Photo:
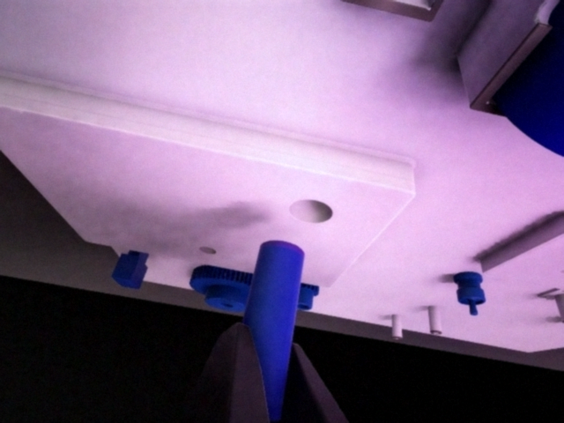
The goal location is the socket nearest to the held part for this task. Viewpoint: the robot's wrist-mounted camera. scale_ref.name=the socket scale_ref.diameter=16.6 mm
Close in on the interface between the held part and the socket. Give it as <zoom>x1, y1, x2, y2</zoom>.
<zoom>110, 100, 410, 400</zoom>
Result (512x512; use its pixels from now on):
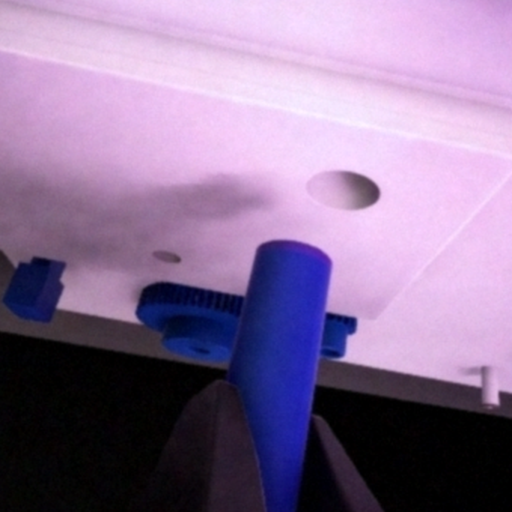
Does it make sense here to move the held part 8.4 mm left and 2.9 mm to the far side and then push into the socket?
Not yet. That move goes the wrong way. Shift the held part 8.4 mm right and 2.9 mm to the far side. Then guide it straight in.
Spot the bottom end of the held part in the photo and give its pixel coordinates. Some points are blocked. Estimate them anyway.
(294, 256)
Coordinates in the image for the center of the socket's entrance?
(342, 192)
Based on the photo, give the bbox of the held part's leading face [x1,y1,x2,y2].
[256, 238, 333, 273]
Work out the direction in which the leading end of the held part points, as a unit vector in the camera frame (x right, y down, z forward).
[0.18, -0.84, 0.52]
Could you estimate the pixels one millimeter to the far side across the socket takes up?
2.3
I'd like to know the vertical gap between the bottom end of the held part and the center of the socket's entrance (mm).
18.9
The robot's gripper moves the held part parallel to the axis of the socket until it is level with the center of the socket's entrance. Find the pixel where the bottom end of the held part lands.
(306, 180)
